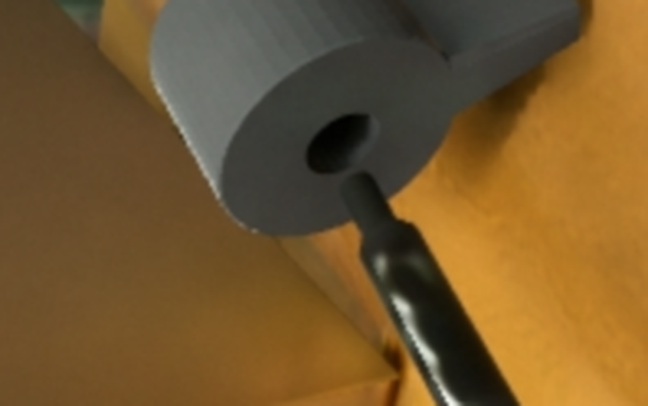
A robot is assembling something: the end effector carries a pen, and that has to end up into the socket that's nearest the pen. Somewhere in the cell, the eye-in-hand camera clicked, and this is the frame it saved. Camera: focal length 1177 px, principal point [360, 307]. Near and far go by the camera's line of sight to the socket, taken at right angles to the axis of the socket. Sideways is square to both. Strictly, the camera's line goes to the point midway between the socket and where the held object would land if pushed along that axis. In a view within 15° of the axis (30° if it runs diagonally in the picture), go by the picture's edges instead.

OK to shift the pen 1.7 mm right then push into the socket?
No. Tilt the pen's back end 3.3° right and 5.1° away from the camera, pivoting on its leading end. Then make that move, and push it straight in.
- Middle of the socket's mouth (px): [342, 144]
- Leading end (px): [356, 186]
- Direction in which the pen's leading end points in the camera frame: [-0.37, -0.74, 0.56]
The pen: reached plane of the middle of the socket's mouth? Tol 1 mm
No
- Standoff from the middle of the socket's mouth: 8.2 mm
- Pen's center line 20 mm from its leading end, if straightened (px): [417, 280]
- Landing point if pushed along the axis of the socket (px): [333, 150]
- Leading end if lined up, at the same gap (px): [365, 179]
